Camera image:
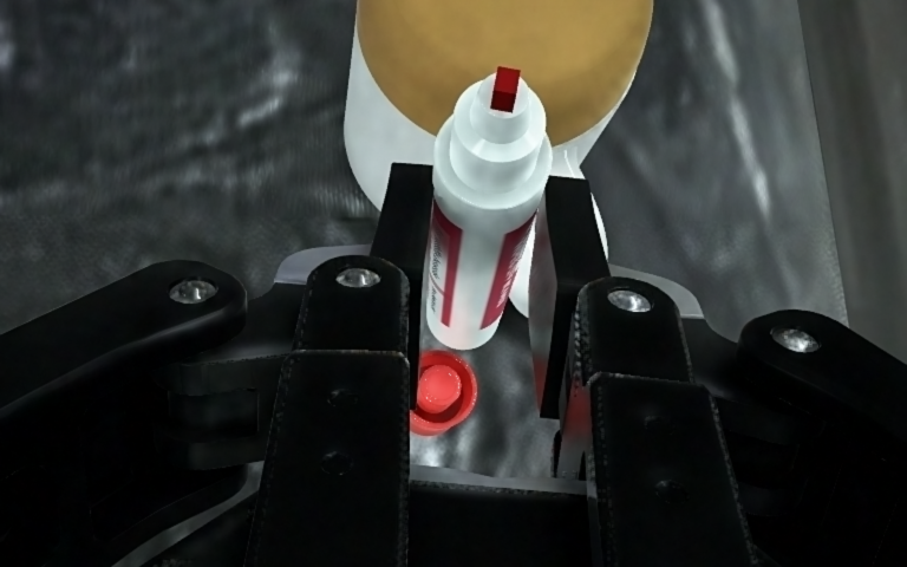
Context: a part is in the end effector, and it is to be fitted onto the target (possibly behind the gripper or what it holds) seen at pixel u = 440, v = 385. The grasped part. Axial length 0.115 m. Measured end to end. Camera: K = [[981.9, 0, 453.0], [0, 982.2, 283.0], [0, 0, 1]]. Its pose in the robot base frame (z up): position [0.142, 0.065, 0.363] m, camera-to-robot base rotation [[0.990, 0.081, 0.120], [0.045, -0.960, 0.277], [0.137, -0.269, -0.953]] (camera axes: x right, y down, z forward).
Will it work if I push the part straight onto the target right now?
No. Tilt the part's tail end 5.7° right, pivoting on its lower end. Move the part 4.6 mm left and 15.8 mm down in the image. Then guide it straight on.
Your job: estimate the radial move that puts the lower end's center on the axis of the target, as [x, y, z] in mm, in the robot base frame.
[-3.9, -16.0, 0.0]
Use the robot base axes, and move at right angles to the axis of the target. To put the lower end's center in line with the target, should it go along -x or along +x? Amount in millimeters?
-x, 3.9 mm
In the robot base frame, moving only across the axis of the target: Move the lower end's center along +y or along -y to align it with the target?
-y
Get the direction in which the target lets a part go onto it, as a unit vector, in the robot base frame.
[0.00, 0.00, -1.00]
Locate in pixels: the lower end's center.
(462, 314)
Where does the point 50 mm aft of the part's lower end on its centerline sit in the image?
(475, 247)
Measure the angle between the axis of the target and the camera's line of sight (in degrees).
12.2°
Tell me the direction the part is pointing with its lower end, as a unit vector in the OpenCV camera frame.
[-0.04, 0.28, 0.96]
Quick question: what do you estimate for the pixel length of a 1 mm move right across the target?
4.3
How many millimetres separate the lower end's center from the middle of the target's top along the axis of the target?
Unclear from nearly end-on: roughly 0 to 21 mm. A look from the side would help.
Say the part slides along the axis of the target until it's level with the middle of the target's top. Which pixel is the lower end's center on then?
(460, 319)
